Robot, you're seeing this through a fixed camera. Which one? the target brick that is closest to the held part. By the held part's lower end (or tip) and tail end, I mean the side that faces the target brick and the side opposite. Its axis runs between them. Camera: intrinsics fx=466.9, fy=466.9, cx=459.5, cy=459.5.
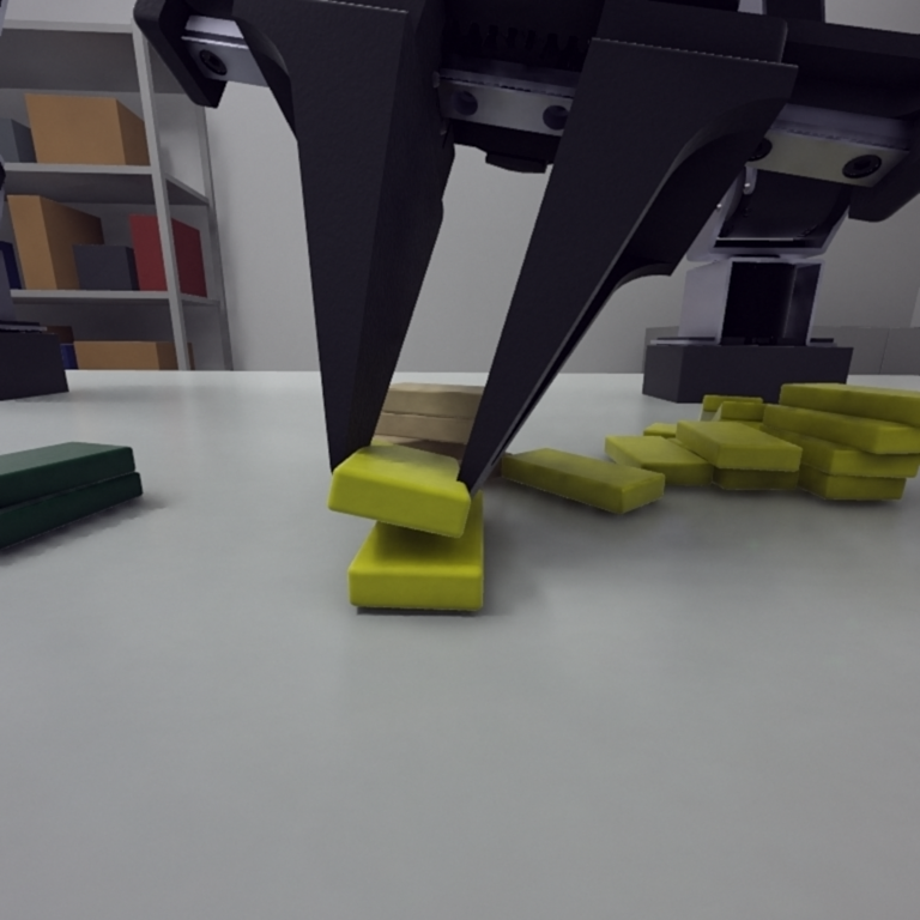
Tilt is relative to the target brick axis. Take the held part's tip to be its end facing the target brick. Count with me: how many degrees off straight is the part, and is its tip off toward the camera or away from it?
5 degrees, toward the camera.
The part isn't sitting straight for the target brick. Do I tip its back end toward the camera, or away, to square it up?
Toward
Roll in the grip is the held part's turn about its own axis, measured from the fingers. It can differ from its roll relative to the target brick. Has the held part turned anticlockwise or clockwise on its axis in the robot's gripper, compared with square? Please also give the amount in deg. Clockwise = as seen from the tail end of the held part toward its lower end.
12° anticlockwise
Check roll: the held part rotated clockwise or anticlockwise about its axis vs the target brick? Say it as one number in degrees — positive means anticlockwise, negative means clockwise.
7
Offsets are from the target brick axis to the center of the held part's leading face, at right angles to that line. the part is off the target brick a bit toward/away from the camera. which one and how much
away, 1.4 mm
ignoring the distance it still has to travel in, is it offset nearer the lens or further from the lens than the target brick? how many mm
further from the lens, 1.4 mm
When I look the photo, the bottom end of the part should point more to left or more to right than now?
right
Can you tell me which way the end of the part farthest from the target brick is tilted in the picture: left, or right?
Right
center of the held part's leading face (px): (402, 495)
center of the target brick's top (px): (427, 519)
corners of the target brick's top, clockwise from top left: (394, 486), (484, 489), (479, 572), (339, 566)
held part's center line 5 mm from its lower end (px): (408, 471)
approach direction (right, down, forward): [-0.01, 0.97, 0.25]
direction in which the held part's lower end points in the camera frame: [-0.24, 0.96, 0.13]
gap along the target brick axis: 0.46 cm
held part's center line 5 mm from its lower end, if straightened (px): (402, 471)
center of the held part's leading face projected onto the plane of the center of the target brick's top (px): (403, 517)
